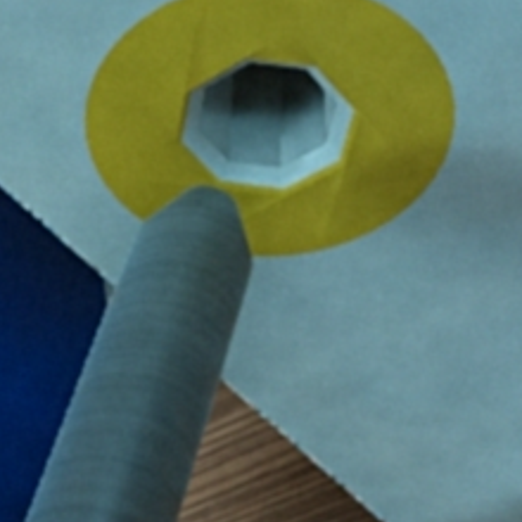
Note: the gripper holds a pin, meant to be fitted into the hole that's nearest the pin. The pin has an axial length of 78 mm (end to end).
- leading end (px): (209, 207)
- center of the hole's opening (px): (265, 130)
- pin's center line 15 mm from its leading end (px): (155, 366)
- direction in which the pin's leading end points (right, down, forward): [0.30, -0.72, 0.63]
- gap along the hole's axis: 0.87 cm
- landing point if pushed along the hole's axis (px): (213, 120)
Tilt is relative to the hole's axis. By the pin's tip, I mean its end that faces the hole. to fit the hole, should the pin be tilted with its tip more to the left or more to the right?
left
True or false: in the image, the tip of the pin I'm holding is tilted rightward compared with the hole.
True
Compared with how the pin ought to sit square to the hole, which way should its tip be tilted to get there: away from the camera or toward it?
Toward it
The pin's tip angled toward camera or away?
away
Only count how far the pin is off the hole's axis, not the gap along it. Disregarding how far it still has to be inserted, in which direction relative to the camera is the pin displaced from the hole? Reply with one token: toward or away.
toward
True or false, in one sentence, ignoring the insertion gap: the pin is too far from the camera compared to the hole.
False, it is not too far from the camera.
